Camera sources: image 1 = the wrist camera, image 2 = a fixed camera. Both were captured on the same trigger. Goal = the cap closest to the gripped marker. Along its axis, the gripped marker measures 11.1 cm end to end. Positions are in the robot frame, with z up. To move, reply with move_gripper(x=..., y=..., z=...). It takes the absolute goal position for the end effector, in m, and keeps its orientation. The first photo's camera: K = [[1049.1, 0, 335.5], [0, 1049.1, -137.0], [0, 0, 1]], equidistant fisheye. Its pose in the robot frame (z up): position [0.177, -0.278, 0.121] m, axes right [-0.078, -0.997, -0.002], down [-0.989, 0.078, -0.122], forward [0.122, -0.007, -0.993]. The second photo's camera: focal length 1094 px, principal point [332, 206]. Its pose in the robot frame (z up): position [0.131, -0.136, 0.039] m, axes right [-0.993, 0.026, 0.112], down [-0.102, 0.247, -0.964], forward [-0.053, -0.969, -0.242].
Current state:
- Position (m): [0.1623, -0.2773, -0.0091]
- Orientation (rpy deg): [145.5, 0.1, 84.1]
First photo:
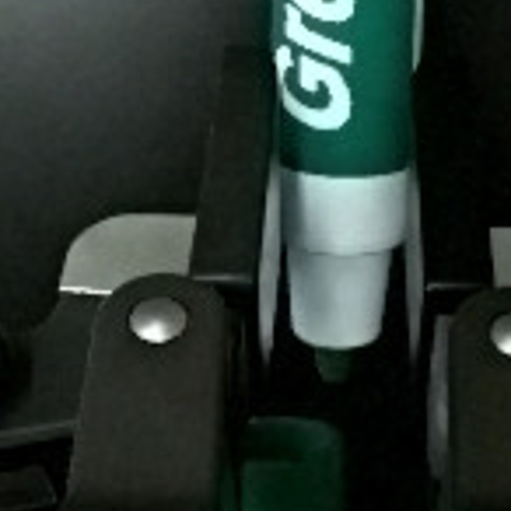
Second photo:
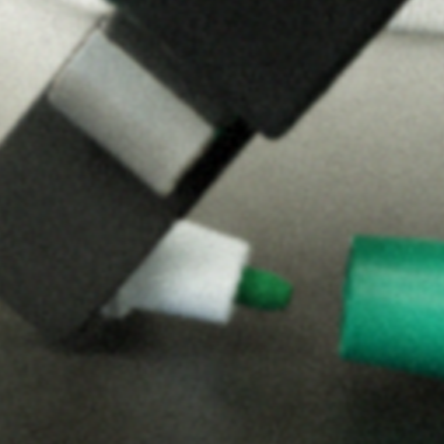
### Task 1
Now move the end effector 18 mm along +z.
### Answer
move_gripper(x=0.1623, y=-0.2773, z=0.0089)
